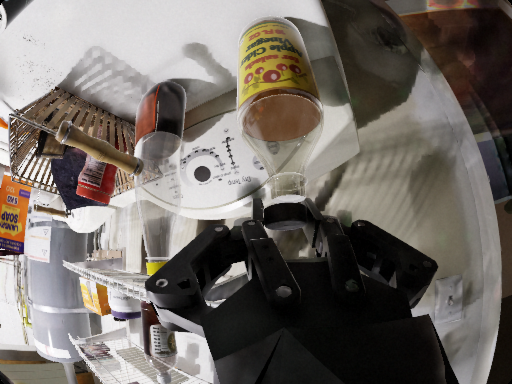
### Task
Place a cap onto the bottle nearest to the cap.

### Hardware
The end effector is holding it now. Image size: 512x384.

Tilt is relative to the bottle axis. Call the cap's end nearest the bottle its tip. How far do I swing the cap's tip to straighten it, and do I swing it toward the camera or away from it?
6°, toward the camera
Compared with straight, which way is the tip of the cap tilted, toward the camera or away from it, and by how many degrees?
Away from the camera, 6°
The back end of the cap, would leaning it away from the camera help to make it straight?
Yes
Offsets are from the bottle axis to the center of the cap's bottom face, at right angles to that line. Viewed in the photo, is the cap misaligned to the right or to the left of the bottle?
Left
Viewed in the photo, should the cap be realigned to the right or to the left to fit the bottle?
Right
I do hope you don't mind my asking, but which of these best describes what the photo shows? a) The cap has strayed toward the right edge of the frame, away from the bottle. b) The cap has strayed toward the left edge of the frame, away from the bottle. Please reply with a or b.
b
